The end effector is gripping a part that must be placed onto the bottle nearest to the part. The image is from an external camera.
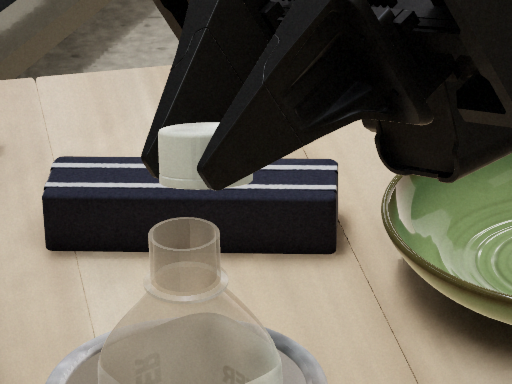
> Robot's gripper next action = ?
Swing the part's back end 17.6° toward the camera, pivoting on its leading end. Shift the part 8 mm left and 7 mm toward the camera. Then slide it straight on.

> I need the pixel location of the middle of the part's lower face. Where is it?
(206, 182)

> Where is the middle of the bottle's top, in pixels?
(183, 233)

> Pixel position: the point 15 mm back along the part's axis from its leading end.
(204, 139)

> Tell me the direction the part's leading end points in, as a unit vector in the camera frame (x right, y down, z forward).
[0.03, 0.99, 0.16]

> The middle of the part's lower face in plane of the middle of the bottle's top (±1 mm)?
No

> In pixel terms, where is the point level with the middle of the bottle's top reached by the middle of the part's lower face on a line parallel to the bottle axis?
(207, 223)
